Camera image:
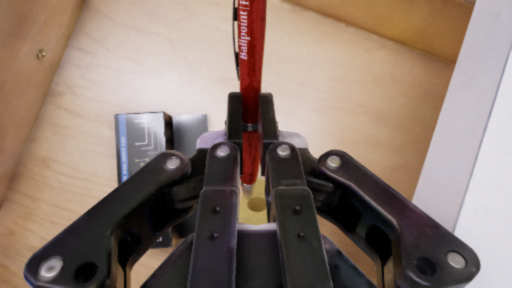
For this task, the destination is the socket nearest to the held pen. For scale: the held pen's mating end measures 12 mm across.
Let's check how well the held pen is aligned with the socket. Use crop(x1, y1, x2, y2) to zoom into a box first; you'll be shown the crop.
crop(180, 140, 290, 250)
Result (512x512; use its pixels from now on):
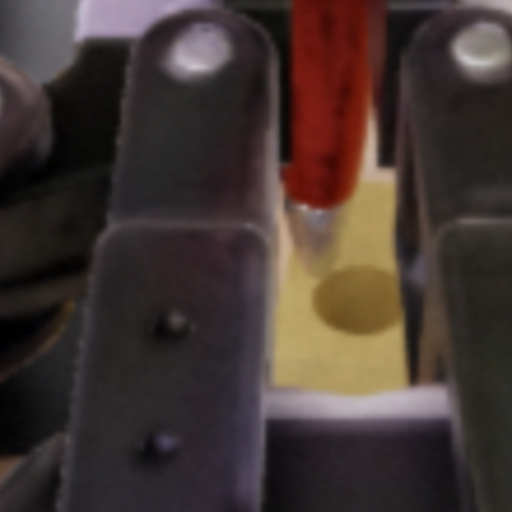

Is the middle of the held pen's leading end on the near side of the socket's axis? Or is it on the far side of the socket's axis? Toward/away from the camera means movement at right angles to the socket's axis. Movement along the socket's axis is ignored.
Near side

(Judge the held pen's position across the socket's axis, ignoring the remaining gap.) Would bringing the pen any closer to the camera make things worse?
Yes

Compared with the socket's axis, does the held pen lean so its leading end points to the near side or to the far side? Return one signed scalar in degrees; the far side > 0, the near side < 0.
+2

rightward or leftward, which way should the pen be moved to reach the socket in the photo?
rightward

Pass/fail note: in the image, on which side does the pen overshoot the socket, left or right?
Left

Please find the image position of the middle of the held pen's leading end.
(318, 271)

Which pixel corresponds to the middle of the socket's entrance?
(361, 299)

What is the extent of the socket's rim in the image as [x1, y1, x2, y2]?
[312, 266, 410, 334]

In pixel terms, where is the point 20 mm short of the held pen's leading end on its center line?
(320, 154)

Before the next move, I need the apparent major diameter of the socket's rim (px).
98

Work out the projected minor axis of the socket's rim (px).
69

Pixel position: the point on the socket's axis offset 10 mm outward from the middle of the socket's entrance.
(362, 243)

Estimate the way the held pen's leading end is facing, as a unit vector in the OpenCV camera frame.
[-0.03, 0.83, 0.56]

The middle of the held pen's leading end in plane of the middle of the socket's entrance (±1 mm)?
No

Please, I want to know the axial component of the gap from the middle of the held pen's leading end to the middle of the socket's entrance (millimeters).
8

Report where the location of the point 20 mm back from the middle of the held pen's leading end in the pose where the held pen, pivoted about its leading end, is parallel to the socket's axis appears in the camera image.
(318, 150)

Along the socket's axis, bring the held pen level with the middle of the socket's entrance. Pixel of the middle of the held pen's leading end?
(318, 313)

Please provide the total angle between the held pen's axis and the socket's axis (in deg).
2

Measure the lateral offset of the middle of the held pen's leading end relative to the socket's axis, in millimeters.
6
